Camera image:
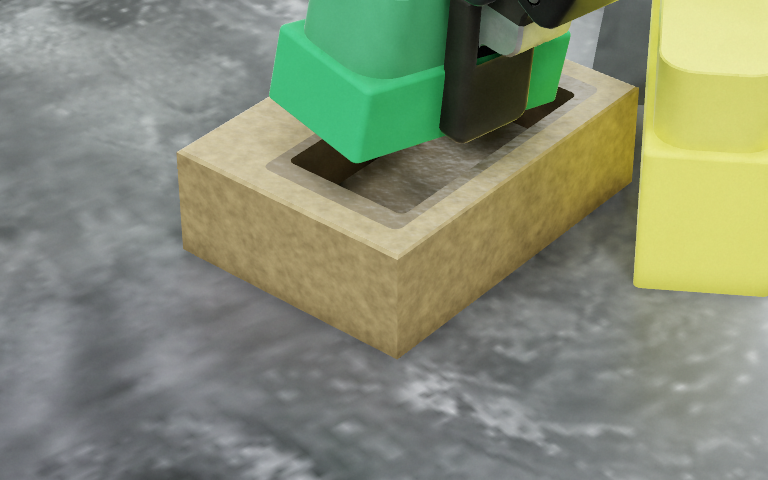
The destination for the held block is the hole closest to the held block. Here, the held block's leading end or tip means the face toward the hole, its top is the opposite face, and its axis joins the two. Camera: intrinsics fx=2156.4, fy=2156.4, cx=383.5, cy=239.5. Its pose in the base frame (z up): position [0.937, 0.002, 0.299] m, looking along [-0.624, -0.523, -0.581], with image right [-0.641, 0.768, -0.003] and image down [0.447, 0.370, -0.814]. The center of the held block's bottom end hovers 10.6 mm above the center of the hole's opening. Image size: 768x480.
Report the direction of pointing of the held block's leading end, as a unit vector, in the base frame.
[0.13, -0.12, -0.98]

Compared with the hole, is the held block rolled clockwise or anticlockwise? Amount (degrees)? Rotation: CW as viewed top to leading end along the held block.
Clockwise, 9°

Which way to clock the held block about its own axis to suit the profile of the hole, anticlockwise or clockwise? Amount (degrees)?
Anticlockwise, 9°

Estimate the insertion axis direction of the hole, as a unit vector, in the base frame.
[0.00, 0.00, -1.00]

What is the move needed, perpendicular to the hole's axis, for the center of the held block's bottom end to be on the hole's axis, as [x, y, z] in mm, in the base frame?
[-6.4, 1.2, 0.0]

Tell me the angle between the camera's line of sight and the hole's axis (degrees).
58°

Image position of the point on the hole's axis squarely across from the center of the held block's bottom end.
(436, 88)

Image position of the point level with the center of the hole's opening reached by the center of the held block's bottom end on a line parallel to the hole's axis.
(414, 136)

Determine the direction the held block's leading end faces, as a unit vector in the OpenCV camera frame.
[-0.17, 0.81, 0.56]

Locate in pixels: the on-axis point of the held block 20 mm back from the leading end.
(430, 22)

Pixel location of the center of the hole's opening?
(435, 126)

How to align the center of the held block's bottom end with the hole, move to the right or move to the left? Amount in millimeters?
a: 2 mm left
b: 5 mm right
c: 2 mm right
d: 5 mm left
b

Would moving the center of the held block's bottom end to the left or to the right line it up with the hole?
Right

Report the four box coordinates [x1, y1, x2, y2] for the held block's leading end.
[265, 37, 557, 165]

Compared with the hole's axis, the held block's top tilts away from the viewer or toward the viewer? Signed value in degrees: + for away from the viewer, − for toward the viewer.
1

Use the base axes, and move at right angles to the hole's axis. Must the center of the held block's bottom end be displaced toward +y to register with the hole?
Yes

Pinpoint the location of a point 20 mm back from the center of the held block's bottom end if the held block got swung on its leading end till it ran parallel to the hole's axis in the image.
(415, 22)

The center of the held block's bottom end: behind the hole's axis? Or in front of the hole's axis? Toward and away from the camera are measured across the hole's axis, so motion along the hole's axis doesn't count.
In front

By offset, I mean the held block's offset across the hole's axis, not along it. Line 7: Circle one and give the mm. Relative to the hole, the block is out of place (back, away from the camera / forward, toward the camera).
Forward, toward the camera, 4 mm

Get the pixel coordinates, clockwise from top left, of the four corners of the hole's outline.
(287, 161), (465, 48), (577, 94), (402, 215)
